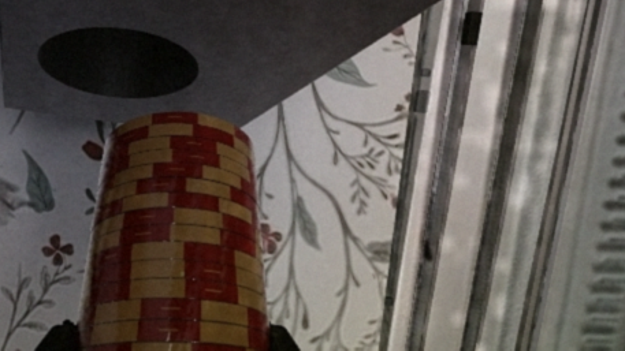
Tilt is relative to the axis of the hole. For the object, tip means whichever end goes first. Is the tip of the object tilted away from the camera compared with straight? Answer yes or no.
yes
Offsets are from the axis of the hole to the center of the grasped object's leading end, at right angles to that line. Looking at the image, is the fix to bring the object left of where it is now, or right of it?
The fix is to bring it left.
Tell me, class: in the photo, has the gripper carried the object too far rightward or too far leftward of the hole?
It has carried it too far rightward.
